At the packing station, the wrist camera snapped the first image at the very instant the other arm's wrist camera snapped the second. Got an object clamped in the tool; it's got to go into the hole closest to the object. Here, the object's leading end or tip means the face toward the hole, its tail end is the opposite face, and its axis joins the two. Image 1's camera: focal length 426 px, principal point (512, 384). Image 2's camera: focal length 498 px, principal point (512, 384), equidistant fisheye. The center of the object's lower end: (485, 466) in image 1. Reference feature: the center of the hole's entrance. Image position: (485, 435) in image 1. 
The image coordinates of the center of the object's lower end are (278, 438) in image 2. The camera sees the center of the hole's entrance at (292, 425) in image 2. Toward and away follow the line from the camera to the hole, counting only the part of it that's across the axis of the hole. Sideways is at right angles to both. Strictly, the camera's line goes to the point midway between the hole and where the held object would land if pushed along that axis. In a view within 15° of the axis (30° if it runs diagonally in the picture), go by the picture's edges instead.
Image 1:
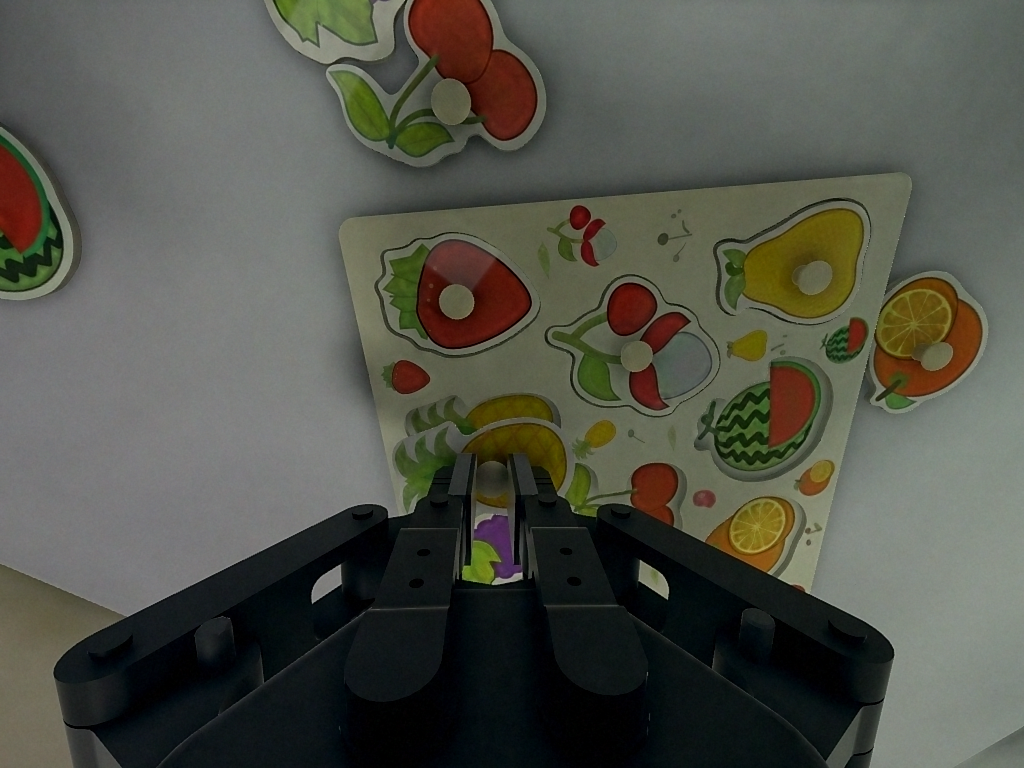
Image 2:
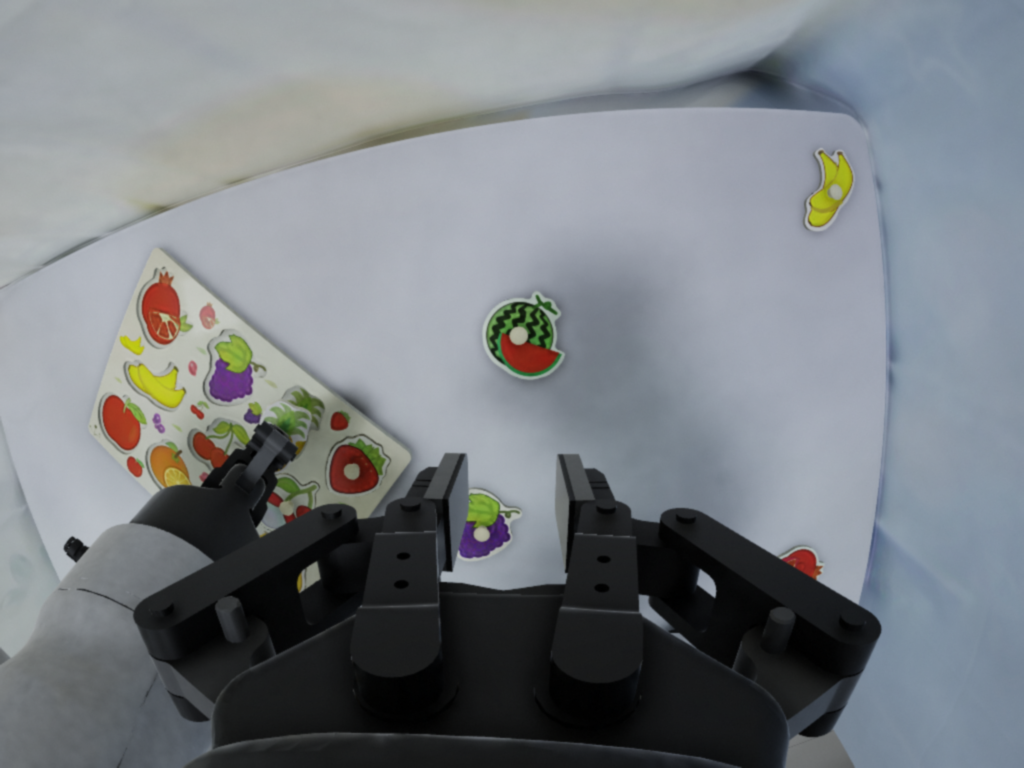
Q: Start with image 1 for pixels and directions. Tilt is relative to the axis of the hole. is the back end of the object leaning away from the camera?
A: no
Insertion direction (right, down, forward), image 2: [0.02, -0.22, 0.98]
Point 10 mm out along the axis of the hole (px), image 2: (286, 429)
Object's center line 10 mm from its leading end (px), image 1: (485, 471)
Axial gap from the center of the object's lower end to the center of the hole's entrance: 29 mm
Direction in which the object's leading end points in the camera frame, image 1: [-0.06, 0.03, 1.00]

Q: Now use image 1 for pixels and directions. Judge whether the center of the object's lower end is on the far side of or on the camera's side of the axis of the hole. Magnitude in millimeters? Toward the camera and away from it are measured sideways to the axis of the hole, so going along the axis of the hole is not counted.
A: Camera's side, 2 mm

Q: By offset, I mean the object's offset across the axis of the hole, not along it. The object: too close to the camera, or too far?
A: Too close

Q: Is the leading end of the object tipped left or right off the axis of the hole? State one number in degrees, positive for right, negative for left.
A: 0
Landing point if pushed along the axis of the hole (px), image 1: (484, 431)
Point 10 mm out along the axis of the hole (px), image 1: (485, 446)
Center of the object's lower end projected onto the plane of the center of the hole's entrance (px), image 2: (294, 426)
